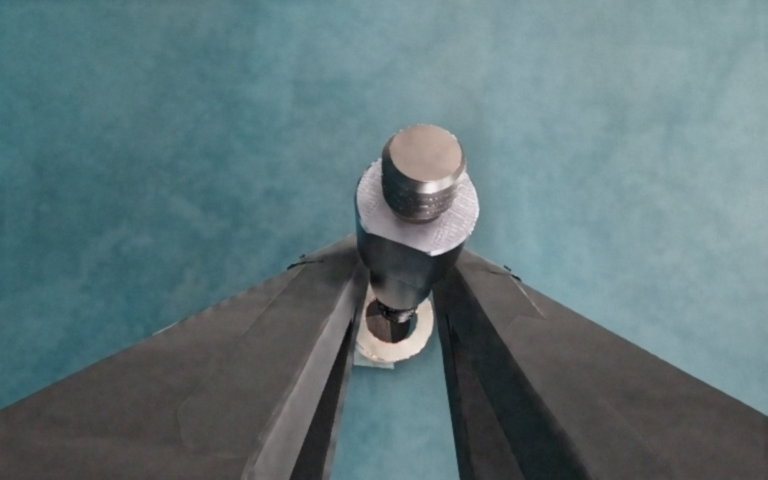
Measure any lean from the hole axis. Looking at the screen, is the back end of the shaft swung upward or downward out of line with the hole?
upward
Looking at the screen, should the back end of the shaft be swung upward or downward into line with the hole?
downward
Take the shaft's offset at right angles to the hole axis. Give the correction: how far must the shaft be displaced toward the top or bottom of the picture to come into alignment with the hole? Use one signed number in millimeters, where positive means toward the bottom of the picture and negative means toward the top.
+2.5 mm
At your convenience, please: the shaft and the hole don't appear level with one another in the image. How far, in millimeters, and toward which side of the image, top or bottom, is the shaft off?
Toward the top, 2.5 mm
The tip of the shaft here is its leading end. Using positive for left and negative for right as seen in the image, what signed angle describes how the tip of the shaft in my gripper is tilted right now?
-7°
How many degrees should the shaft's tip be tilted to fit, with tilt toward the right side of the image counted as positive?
-7°
